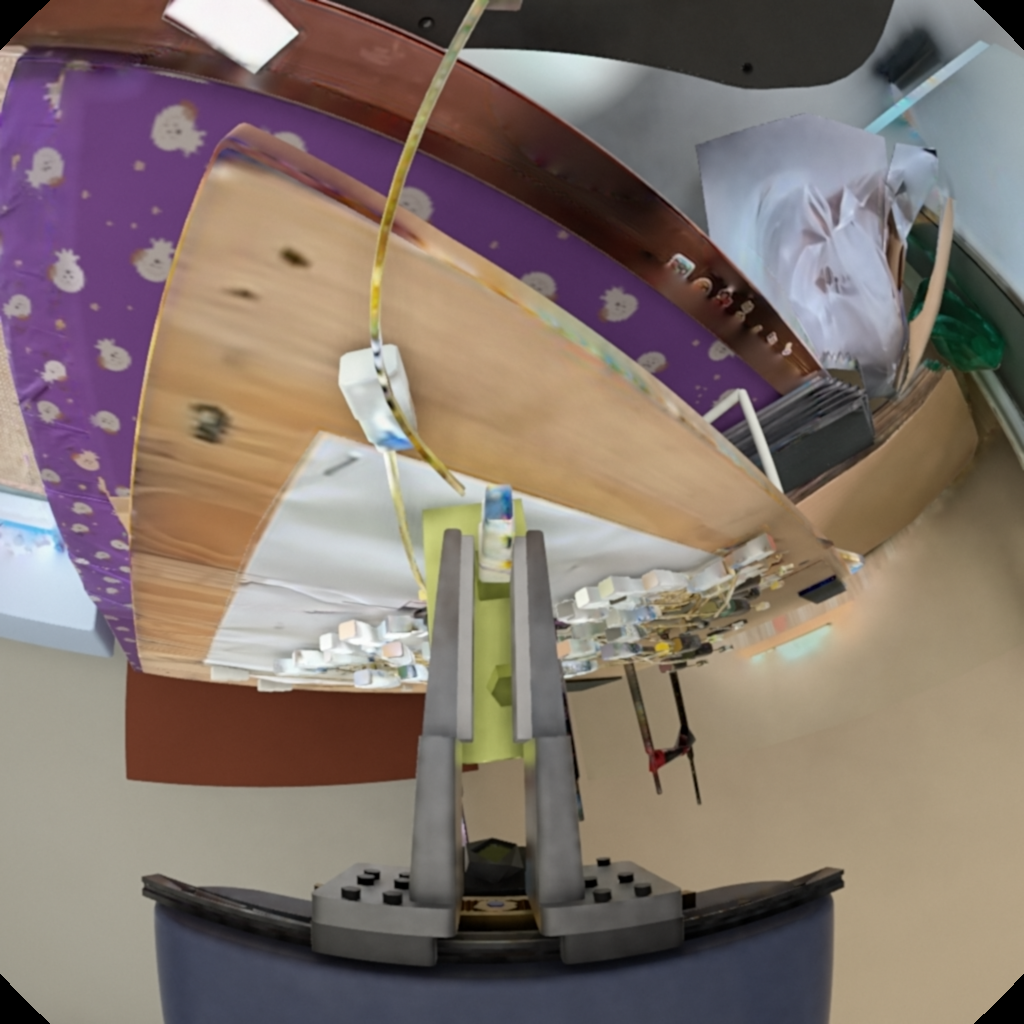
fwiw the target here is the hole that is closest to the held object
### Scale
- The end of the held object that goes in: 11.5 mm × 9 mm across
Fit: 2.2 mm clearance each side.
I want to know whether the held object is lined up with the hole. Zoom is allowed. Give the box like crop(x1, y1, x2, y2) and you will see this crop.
crop(390, 440, 580, 630)
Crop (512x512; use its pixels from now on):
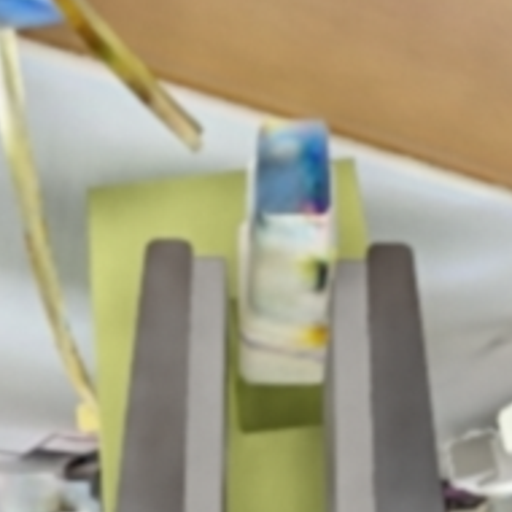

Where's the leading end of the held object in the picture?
(282, 335)

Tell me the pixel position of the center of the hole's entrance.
(286, 359)

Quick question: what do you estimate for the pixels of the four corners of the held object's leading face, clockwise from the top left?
(238, 286), (324, 286), (328, 385), (239, 385)

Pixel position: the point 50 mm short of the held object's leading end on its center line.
(305, 10)

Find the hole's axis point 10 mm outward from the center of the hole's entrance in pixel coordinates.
(282, 322)

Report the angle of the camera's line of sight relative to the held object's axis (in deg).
27°

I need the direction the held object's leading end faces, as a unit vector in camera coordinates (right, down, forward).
[-0.06, 0.55, 0.83]

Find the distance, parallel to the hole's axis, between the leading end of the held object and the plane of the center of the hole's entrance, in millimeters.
7 mm

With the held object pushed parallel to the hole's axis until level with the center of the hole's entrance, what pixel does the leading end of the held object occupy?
(284, 359)

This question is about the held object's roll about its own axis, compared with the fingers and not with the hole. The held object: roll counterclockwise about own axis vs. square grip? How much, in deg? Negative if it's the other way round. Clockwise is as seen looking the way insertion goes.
+1

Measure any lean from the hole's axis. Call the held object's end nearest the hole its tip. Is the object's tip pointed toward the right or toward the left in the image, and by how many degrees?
Toward the left, 4°

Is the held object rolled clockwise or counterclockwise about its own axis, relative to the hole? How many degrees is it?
clockwise, 5°

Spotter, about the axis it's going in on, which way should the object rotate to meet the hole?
Counterclockwise

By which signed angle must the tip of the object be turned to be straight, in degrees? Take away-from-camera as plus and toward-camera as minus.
+4°
